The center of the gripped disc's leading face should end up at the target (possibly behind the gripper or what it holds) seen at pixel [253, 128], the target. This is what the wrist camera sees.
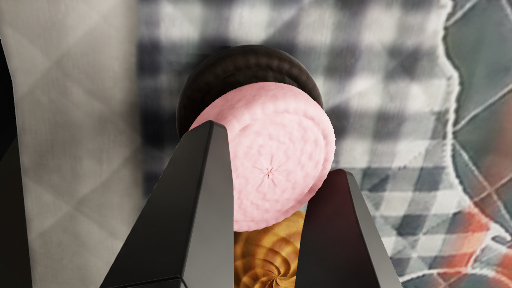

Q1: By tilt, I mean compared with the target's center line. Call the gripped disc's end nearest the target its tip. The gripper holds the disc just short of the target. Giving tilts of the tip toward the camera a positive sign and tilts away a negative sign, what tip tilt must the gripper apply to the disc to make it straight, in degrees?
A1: -10.4°
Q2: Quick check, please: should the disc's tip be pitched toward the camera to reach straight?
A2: No
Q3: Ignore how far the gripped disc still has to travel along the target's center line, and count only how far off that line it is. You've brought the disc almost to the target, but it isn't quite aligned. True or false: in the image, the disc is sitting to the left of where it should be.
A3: True
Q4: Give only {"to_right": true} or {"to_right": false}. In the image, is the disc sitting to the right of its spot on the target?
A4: {"to_right": false}
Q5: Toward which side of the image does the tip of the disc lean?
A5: Left
